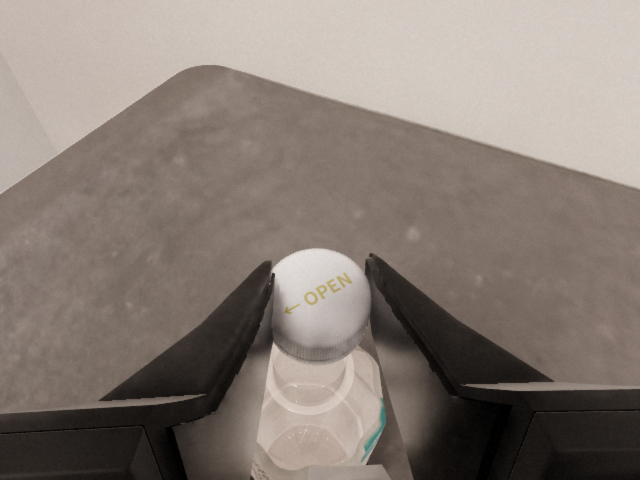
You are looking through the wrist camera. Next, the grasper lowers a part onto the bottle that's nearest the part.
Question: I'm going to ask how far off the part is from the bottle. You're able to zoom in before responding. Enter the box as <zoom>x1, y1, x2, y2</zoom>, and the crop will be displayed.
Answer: <zoom>210, 240, 390, 420</zoom>
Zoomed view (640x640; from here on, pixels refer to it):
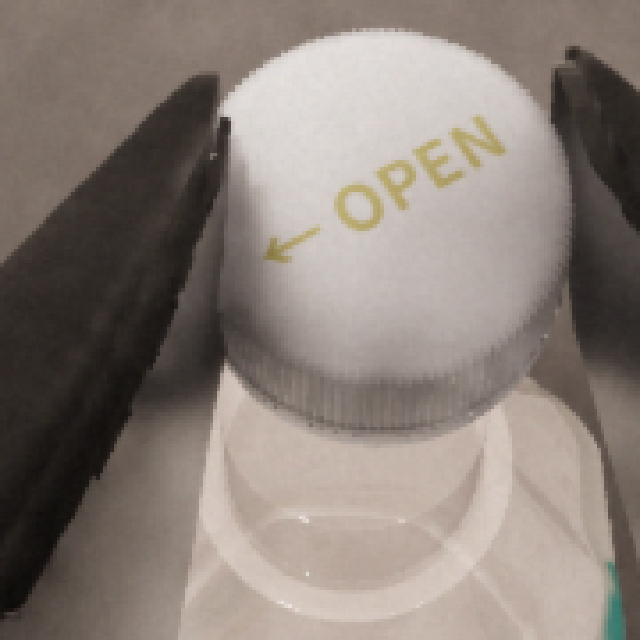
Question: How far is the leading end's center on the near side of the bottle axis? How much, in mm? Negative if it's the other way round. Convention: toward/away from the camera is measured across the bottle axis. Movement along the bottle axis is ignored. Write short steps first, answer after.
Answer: Leading end at (379, 269), bottle at (355, 393)
Gap along the axis ≈ 15.1 mm
Pushed straight on, it lands at (376, 350)
Its miss has a component of 43.8 px to the far side
Scale that way ≈ 10.26 px/mm
Offset = 43.8 / 10.26 = 4.3 mm
Answer: -4.3
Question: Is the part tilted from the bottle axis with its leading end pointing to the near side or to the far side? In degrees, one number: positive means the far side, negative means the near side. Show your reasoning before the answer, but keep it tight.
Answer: If it were straight, the part would be seen about 29° from end-on
It's seen about 23° from end-on
Its tail end leans 29 - 23 = 6° to the near side, so its leading end points to the far side
Answer: 6
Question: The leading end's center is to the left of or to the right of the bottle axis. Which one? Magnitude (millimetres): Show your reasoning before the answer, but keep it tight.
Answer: Leading end at (379, 269), bottle at (355, 393)
Gap along the axis ≈ 15.1 mm
Pushed straight on, it lands at (376, 350)
Its miss has a component of 19.8 px right
Scale that way ≈ 11.01 px/mm
Offset = 19.8 / 11.01 = 1.8 mm
Answer: right, 1.8 mm
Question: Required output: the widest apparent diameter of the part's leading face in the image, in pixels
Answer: 357 px
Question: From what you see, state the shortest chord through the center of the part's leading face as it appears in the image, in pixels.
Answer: 334 px
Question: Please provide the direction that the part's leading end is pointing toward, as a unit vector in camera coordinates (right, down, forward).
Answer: [-0.01, 0.55, 0.84]
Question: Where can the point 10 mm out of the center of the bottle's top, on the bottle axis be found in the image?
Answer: (356, 343)
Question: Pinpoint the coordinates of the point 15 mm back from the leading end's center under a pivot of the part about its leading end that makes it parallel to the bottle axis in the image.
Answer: (383, 171)
